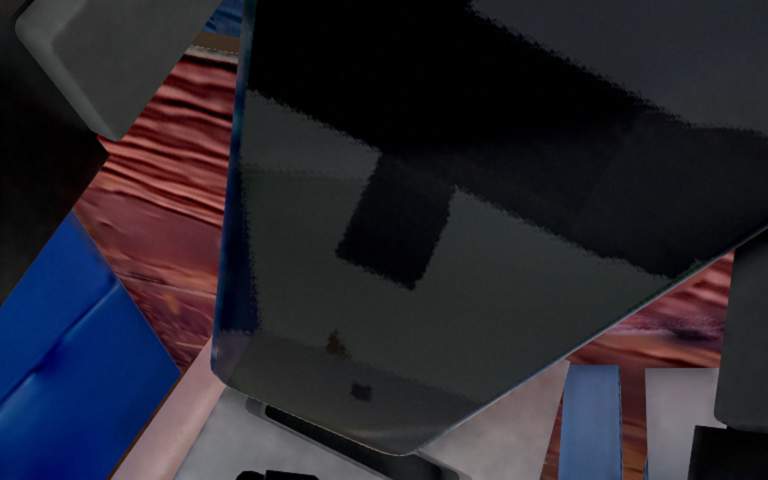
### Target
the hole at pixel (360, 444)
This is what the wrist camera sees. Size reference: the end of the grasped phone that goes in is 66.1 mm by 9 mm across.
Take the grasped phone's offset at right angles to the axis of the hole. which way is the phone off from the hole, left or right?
left

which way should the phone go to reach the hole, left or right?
right

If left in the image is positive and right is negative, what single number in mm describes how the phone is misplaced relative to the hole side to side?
+16.4 mm

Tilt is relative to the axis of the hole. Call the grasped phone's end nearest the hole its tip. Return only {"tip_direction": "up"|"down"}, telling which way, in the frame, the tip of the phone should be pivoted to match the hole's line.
{"tip_direction": "up"}

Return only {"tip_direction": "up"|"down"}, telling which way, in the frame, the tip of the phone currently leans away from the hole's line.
{"tip_direction": "down"}

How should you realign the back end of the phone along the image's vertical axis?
Tilt it down

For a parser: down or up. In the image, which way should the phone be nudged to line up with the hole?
down

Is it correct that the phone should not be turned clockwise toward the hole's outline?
No

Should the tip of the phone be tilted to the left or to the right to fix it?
The tip should be tilted to the right.

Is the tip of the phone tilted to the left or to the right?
The tip is tilted to the left.

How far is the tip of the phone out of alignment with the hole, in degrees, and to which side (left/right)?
12 degrees, left
